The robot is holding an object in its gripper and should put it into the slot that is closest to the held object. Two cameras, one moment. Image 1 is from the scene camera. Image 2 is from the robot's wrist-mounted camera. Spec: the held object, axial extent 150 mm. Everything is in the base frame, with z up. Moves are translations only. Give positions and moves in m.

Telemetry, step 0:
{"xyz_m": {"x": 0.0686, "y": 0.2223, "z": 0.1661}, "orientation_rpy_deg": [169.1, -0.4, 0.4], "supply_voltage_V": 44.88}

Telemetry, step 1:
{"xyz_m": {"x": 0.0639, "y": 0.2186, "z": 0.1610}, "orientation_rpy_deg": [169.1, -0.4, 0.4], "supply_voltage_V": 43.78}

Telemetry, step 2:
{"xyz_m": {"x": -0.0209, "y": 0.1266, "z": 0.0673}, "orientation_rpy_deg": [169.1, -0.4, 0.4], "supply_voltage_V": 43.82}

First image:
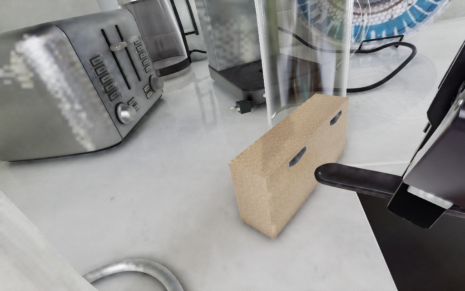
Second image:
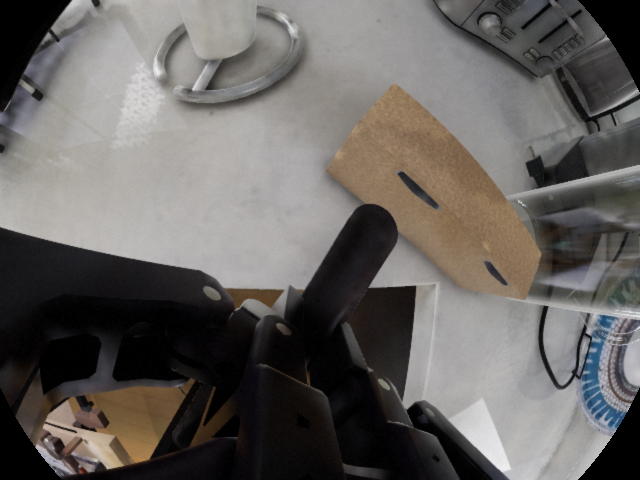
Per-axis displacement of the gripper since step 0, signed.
{"x": -0.0895, "y": -0.0957, "z": -0.0988}
